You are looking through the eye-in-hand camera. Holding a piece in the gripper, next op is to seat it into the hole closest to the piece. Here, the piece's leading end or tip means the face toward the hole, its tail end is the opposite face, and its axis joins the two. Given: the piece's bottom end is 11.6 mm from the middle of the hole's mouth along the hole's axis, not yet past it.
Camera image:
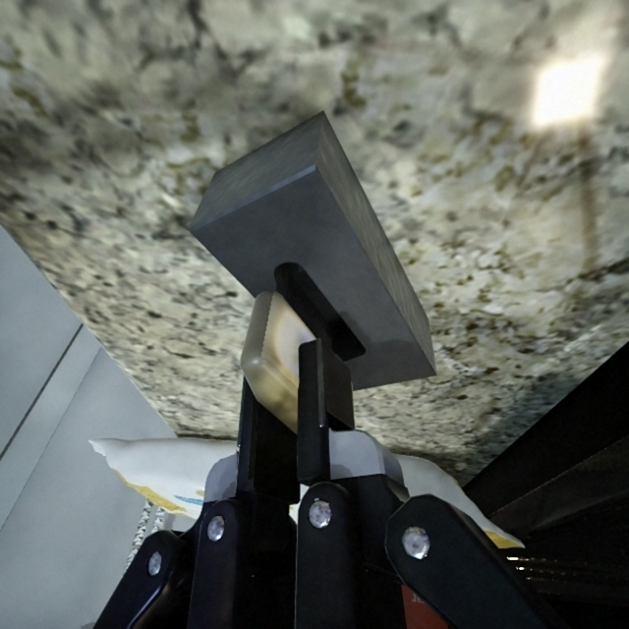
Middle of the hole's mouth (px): [318, 320]
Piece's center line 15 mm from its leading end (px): [299, 383]
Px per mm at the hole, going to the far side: 1.7
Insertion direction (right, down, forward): [0.08, -0.77, 0.63]
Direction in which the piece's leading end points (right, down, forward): [0.04, -0.69, 0.72]
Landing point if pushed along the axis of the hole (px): [306, 319]
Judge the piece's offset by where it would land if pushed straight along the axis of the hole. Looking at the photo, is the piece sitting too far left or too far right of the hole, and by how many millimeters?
Too far left, 4 mm
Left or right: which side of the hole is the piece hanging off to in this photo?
left
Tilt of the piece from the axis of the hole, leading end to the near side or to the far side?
Far side
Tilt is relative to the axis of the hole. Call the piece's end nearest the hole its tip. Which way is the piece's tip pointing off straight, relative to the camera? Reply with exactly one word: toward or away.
away
